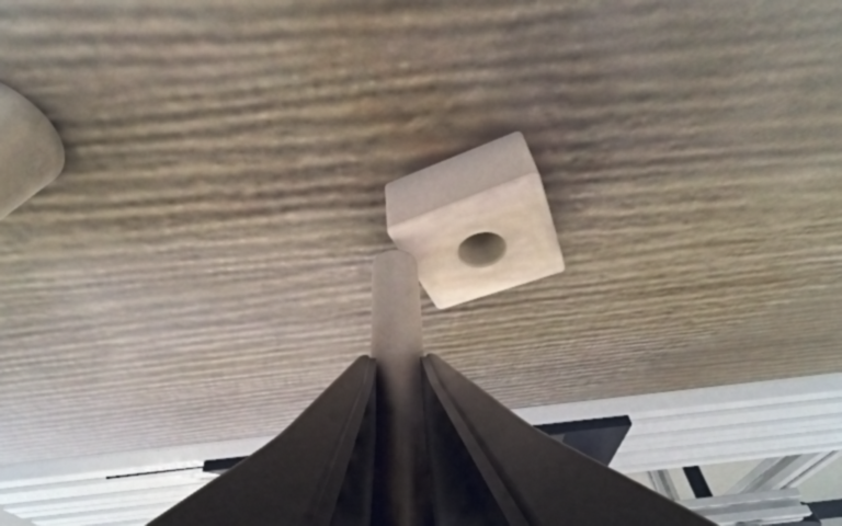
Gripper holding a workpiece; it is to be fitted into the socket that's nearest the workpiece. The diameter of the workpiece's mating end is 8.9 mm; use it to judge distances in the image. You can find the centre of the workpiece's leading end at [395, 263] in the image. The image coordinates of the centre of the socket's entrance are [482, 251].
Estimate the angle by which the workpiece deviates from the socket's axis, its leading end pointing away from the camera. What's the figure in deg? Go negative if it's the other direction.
0

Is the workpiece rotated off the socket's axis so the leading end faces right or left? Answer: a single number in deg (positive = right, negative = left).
2

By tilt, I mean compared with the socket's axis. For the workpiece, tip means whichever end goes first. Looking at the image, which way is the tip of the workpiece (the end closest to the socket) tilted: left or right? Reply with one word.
right

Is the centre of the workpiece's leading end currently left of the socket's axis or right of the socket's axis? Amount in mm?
17.6 mm left

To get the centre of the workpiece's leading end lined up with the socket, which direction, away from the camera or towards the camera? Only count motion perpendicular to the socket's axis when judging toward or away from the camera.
Away
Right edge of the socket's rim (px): [506, 248]
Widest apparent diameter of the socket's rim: 48 px
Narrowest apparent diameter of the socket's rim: 33 px
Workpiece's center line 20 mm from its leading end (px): [396, 351]
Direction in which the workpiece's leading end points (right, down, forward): [-0.05, -0.73, 0.68]
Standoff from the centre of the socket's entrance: 3.2 mm
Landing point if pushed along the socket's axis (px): [394, 252]
